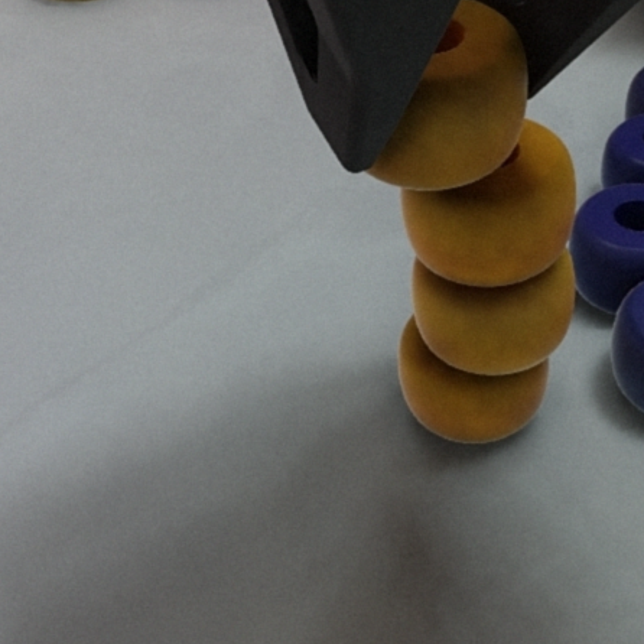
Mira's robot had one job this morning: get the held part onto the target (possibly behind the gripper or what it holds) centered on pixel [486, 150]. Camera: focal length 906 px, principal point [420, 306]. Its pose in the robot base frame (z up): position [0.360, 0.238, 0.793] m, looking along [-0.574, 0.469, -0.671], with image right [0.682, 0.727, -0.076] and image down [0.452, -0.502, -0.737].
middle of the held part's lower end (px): [429, 143]
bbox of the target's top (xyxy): [407, 109, 565, 197]
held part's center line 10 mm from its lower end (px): [428, 86]
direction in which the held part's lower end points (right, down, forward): [0.03, 0.69, 0.72]
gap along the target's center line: 4 mm
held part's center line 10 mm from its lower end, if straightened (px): [425, 84]
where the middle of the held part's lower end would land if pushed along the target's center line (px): [431, 163]

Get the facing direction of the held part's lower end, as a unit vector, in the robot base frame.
[-0.08, 0.01, -1.00]

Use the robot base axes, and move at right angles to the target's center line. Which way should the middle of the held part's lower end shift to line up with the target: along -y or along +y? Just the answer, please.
+y

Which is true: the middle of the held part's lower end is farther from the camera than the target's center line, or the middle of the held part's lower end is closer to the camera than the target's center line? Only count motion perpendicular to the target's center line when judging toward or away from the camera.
closer

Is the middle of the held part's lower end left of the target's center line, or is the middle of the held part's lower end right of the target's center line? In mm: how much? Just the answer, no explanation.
left, 9 mm

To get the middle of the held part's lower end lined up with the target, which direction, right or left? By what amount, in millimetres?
right, 9 mm

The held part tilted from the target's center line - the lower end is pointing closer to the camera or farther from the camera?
farther

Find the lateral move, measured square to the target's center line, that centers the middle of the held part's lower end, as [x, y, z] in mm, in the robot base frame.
[4.0, 8.2, 0.0]

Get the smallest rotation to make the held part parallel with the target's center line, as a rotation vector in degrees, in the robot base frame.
[-1, -5, 0]

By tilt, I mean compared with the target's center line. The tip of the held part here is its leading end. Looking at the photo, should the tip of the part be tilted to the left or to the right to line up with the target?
To the right.
